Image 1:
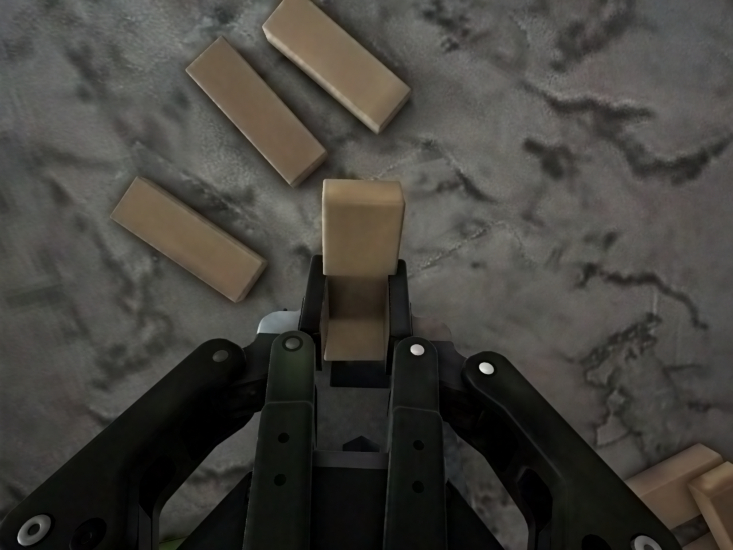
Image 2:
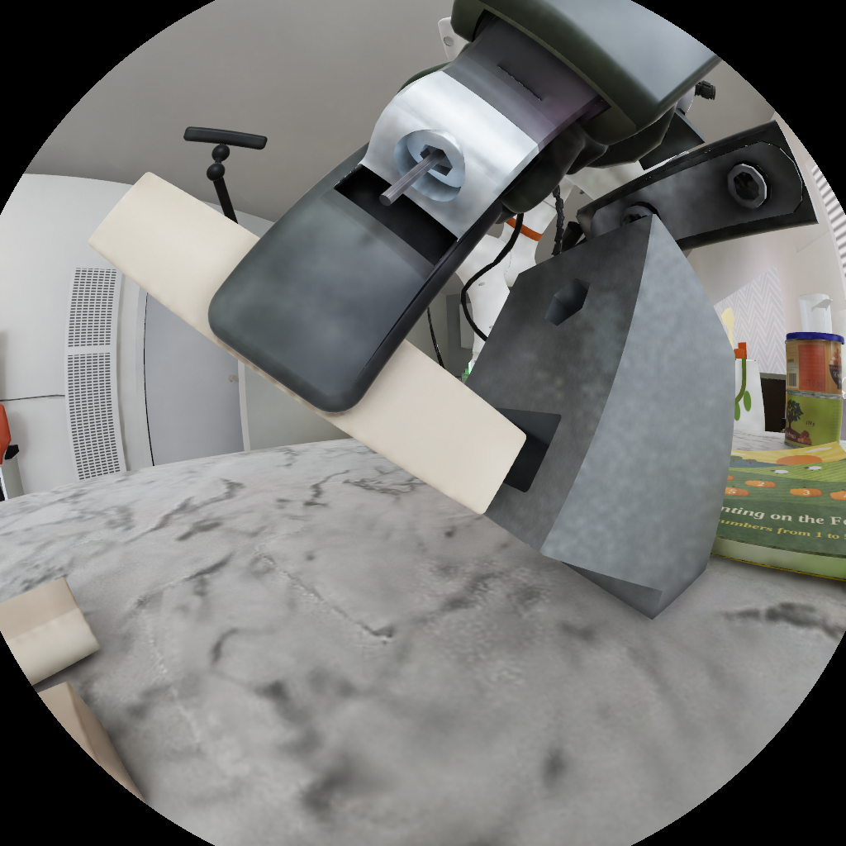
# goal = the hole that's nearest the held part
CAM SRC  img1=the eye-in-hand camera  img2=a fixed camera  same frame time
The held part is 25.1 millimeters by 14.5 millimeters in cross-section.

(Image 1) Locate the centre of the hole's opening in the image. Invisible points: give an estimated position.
(361, 373)
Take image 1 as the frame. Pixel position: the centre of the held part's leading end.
(354, 347)
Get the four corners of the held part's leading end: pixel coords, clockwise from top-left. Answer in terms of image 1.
(325, 334), (382, 334), (384, 361), (324, 361)
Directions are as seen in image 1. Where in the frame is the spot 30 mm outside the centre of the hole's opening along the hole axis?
(365, 319)
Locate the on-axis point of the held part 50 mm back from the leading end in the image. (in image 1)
(359, 254)
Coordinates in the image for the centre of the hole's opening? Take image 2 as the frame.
(505, 442)
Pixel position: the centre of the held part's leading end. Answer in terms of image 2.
(469, 463)
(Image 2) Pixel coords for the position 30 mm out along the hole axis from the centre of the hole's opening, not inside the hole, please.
(379, 369)
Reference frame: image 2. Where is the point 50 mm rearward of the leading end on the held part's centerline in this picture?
(235, 301)
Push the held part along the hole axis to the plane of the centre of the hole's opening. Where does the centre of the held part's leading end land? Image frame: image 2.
(499, 478)
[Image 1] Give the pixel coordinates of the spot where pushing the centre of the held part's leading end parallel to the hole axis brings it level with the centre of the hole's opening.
(353, 360)
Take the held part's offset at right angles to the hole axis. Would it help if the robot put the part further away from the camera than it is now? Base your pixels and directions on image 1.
No
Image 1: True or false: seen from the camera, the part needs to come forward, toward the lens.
True
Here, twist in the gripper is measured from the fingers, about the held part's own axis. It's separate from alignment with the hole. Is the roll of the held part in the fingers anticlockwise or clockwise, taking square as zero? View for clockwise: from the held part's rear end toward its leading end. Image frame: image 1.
anticlockwise
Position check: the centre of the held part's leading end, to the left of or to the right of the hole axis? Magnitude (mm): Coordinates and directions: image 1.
left, 3.8 mm
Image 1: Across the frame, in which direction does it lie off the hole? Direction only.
left
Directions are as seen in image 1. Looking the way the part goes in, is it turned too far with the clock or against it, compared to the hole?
Against it
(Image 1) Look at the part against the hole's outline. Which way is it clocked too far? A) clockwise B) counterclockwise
B
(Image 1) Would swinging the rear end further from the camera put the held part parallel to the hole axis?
yes
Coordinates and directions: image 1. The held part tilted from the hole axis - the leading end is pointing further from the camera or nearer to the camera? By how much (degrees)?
further, 6°
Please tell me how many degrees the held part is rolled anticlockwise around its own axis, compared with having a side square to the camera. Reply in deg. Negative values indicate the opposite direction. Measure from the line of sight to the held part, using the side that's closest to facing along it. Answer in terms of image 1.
4
